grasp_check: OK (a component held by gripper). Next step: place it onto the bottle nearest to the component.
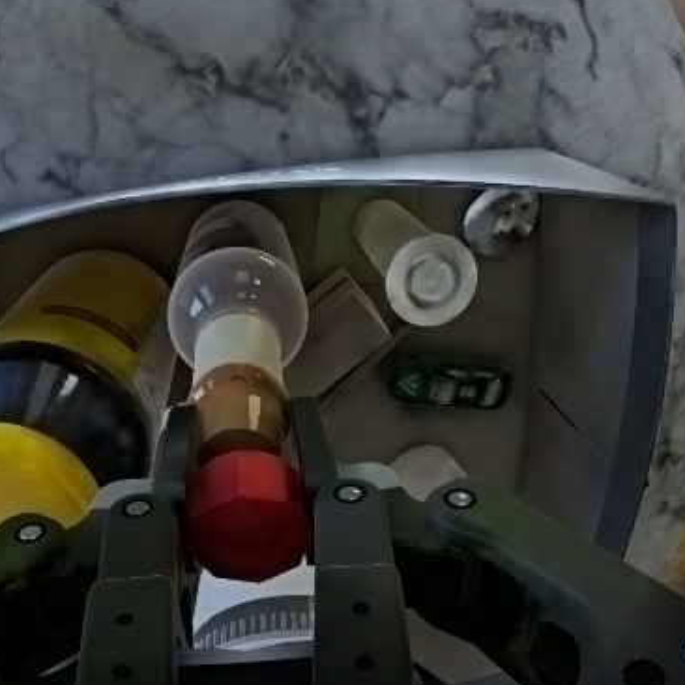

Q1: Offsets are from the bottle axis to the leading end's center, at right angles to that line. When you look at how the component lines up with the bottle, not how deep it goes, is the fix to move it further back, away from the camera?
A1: No

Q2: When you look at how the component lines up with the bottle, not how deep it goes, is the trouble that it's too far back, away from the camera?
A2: Yes

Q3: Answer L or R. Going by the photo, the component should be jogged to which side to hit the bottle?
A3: L
